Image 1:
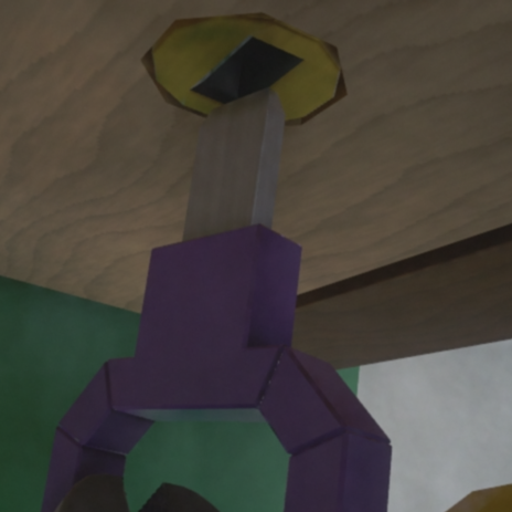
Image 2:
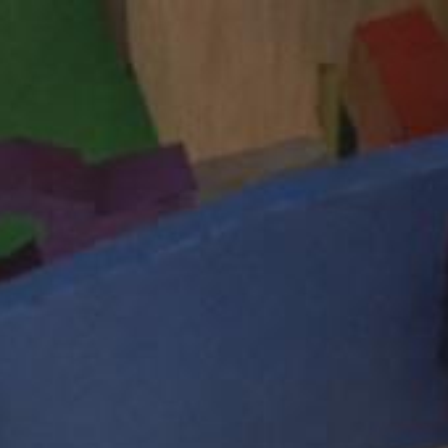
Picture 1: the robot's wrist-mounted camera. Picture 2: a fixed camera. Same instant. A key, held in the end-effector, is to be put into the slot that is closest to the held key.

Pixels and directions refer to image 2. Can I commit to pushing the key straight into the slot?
No. Roll the key 15.6° counterclockwise, as seen from its back end. Then guide it straight in.
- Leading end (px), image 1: x=244, y=99
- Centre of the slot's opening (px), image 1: x=243, y=75
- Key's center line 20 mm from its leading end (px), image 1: x=217, y=295
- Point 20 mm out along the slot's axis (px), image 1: x=213, y=269
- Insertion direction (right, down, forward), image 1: [0.16, -0.96, 0.24]
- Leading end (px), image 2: x=325, y=160
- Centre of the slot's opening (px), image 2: x=346, y=152
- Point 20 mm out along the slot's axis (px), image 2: x=163, y=196
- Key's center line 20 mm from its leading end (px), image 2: x=142, y=204
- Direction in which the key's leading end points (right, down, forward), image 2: [0.96, -0.24, 0.11]
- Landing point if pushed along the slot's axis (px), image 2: x=347, y=155
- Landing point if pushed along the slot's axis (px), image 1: x=247, y=77

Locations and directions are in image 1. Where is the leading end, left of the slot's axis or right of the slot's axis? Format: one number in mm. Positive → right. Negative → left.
0.4
